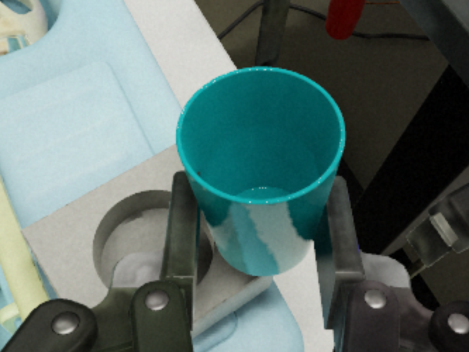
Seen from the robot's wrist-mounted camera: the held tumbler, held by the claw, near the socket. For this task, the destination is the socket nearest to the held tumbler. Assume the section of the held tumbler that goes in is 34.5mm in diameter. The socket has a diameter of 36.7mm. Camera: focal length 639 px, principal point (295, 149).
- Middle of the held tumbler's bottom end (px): (264, 230)
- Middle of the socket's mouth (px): (154, 245)
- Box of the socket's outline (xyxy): [92, 189, 214, 305]
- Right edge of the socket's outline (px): (214, 246)
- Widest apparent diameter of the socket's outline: 123 px
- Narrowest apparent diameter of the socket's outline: 114 px
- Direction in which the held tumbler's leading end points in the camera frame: [-0.02, 0.56, 0.83]
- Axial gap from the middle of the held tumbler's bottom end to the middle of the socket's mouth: 0.0051 m
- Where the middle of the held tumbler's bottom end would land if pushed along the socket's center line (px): (263, 235)
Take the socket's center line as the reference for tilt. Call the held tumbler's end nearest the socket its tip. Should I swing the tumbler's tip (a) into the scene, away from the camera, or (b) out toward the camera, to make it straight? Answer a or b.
a
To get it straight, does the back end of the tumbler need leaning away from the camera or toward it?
Toward the camera
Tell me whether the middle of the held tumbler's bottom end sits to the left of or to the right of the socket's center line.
Right
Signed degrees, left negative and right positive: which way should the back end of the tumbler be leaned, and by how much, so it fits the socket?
+6°
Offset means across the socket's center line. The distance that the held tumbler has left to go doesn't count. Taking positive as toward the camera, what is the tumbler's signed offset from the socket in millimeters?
-3.9 mm
